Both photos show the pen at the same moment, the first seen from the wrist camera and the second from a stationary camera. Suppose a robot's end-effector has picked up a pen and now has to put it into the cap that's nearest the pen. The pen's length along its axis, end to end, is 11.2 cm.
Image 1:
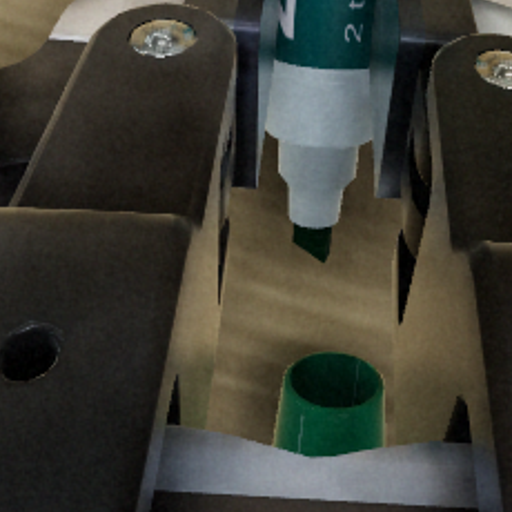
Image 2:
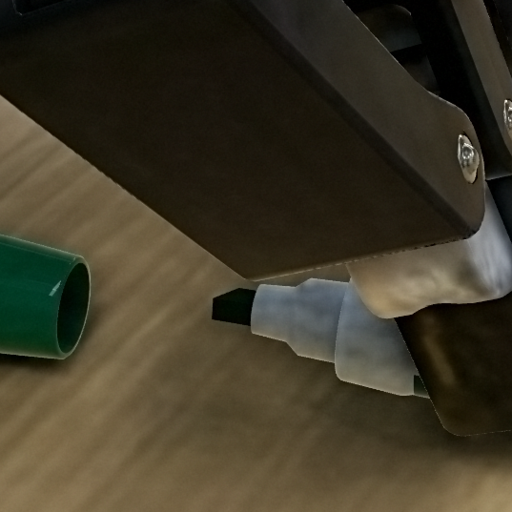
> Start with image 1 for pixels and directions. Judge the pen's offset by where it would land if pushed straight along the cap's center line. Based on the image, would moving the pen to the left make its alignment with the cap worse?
Yes
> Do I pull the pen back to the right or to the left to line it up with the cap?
right
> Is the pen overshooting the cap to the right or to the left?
left
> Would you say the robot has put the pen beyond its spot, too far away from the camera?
No
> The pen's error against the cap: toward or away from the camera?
Toward
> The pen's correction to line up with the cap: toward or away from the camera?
Away
